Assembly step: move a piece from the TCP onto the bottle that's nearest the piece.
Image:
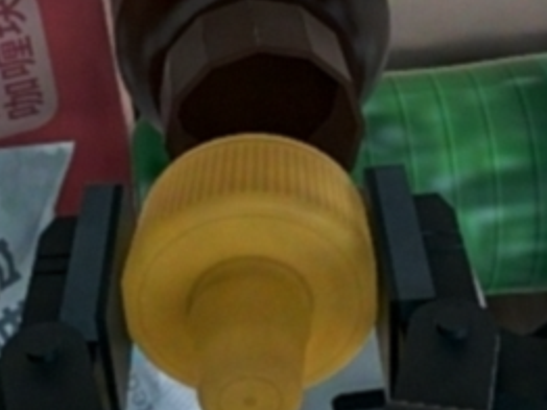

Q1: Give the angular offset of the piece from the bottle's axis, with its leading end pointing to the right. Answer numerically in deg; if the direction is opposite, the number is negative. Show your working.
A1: Leading end at (253, 227)
30 mm back along its center line: (257, 342)
If it were straight, that would be at (272, 340)
The difference has a component of 15.6 px to the left
At about 6.64 px/mm, that's 15.6 / 6.64 = 2.3 mm
Its back end leans asin(2.3 / 30) = 4° that way, so its leading end points to the right
So: 4

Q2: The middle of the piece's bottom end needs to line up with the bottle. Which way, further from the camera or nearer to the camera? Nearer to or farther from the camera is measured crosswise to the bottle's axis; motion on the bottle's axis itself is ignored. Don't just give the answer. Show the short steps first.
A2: Leading end at (253, 227), bottle at (266, 135)
Gap along the axis ≈ 10.6 mm
Pushed straight on, it lands at (247, 193)
Its miss has a component of 53.1 px further from the camera
Scale that way ≈ 4.82 px/mm
Offset = 53.1 / 4.82 = 11.0 mm
So: Nearer

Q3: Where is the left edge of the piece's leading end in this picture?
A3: (142, 242)

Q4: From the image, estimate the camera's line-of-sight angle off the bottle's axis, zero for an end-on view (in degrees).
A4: 31 deg
